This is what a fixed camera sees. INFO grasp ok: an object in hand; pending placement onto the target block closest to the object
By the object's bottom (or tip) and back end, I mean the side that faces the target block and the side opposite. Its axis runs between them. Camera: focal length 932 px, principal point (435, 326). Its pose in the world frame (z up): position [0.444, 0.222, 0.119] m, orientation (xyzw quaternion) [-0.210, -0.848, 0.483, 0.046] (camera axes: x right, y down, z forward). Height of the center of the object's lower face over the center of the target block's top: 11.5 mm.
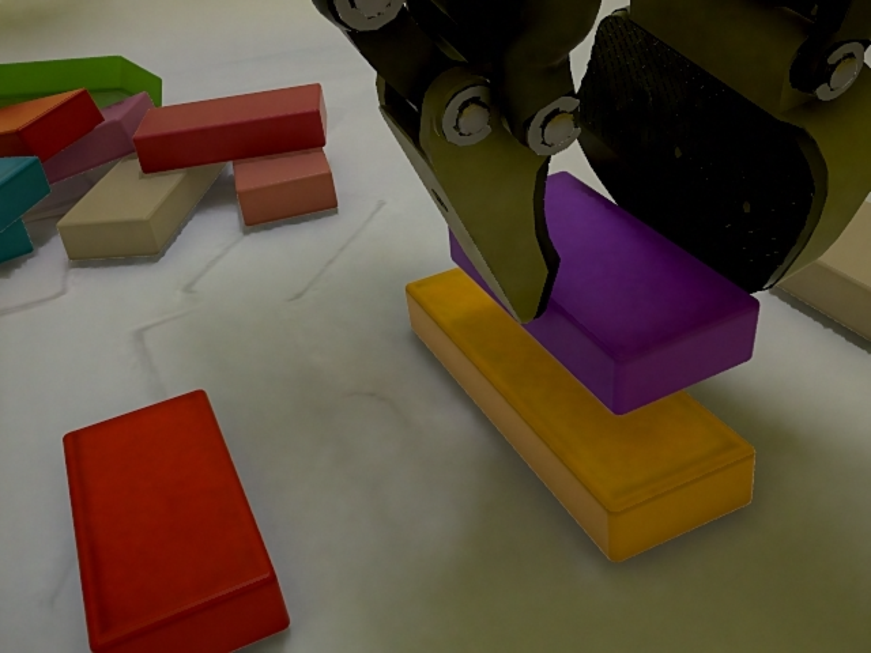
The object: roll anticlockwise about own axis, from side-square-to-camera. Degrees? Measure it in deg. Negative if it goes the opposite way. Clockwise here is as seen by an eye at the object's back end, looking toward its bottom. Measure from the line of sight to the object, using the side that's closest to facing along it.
+35
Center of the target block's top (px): (550, 351)
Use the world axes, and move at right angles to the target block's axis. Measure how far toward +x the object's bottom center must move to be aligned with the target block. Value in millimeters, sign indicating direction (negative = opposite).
+5.9
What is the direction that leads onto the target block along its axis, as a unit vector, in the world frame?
[0.00, 0.00, -1.00]
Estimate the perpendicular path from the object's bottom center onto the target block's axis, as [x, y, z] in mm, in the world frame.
[5.9, -5.2, 0.0]
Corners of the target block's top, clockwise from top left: (400, 283), (511, 246), (762, 448), (611, 514)
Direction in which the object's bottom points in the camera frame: [0.08, 0.80, 0.59]
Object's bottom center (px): (587, 305)
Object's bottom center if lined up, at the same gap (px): (547, 303)
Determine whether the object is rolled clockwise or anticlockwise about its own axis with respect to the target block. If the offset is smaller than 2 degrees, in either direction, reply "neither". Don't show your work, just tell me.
Anticlockwise
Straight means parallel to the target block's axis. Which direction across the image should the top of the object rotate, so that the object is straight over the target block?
Left
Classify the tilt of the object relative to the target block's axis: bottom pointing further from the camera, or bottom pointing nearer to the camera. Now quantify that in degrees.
4 degrees further
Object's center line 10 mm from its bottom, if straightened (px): (585, 259)
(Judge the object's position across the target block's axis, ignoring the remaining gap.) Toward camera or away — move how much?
1.7 mm away from the camera.
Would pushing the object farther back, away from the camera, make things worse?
No
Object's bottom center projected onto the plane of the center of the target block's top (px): (589, 354)
